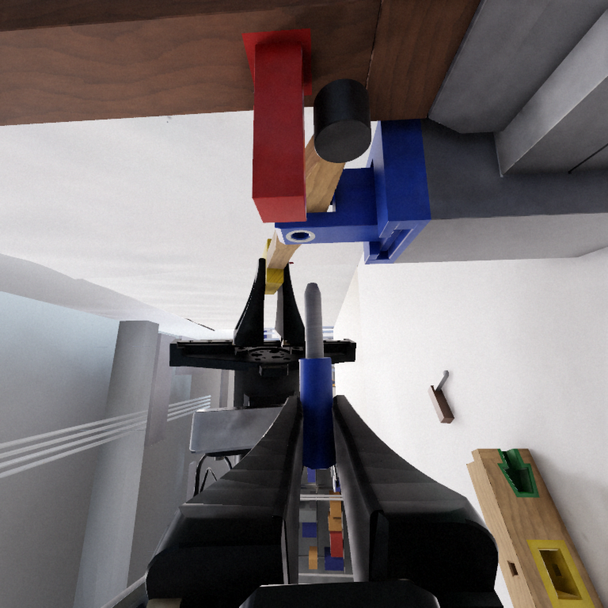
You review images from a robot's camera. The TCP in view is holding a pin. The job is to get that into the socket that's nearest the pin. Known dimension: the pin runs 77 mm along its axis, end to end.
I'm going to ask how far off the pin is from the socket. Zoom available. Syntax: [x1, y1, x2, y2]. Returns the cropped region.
[230, 190, 430, 390]
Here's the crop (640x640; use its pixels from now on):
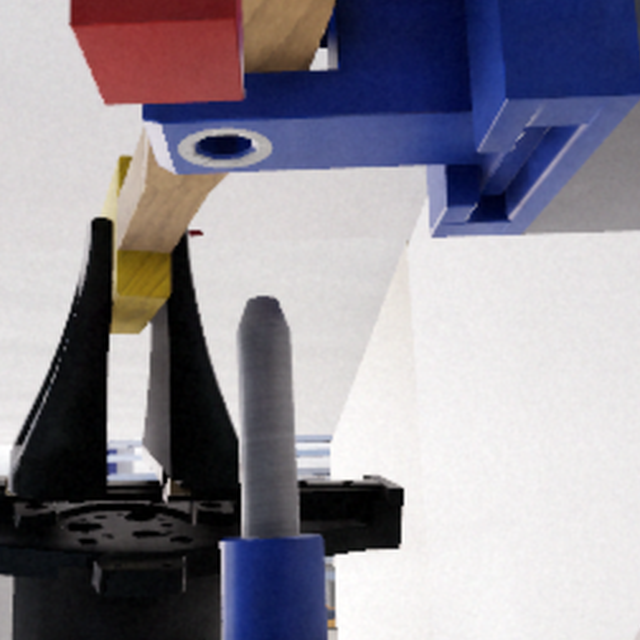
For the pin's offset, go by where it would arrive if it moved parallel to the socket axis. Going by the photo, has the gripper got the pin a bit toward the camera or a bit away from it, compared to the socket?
A bit toward the camera, 6.4 mm.
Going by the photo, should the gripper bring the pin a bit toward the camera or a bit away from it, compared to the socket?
A bit away from the camera, 6.4 mm.
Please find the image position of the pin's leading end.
(262, 299)
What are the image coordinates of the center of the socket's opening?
(225, 148)
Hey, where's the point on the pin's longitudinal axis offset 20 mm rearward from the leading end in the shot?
(267, 435)
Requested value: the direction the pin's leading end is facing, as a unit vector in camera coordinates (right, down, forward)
[-0.03, -0.98, 0.17]
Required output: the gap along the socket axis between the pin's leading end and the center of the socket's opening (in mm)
26.5
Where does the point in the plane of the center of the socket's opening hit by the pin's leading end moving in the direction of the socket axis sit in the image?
(256, 129)
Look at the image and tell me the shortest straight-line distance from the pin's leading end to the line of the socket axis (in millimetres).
8.1
